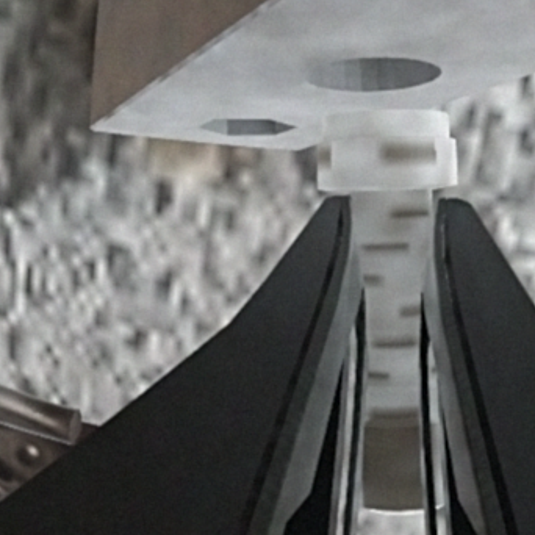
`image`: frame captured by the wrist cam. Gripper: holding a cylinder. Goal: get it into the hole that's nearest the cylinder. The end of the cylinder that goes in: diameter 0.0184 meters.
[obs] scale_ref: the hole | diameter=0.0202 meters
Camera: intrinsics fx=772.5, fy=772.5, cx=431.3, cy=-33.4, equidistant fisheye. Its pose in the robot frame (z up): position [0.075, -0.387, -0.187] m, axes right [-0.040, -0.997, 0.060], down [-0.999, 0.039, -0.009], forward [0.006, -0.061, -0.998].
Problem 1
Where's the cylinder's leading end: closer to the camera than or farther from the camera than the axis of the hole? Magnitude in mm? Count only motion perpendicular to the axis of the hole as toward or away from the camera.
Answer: Closer, 6.7 mm
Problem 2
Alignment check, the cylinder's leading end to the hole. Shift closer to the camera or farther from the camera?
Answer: Farther
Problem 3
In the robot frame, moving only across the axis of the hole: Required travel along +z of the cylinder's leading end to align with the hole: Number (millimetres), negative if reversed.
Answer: -6.2
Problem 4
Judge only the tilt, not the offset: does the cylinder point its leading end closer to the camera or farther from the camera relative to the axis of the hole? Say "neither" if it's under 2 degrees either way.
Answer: Closer
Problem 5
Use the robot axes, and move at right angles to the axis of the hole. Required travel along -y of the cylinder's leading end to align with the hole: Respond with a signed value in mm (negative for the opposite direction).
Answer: -1.6
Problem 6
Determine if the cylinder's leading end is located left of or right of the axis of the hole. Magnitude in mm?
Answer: Right, 1.5 mm
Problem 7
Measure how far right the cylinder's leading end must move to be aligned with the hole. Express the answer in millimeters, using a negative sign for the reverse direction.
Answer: -1.5
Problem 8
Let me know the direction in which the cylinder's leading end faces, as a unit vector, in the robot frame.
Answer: [0.95, -0.01, -0.30]
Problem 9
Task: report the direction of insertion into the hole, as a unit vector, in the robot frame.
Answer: [0.93, 0.00, -0.37]
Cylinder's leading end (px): (384, 113)
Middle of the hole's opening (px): (372, 75)
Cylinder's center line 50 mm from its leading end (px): (401, 472)
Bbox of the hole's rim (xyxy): [303, 57, 442, 91]
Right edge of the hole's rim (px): (442, 73)
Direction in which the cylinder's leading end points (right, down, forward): [-0.05, -0.95, 0.31]
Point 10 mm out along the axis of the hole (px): (375, 143)
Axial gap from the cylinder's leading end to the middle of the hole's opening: 7.1 mm
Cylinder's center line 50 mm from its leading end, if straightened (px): (405, 481)
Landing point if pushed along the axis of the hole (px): (382, 63)
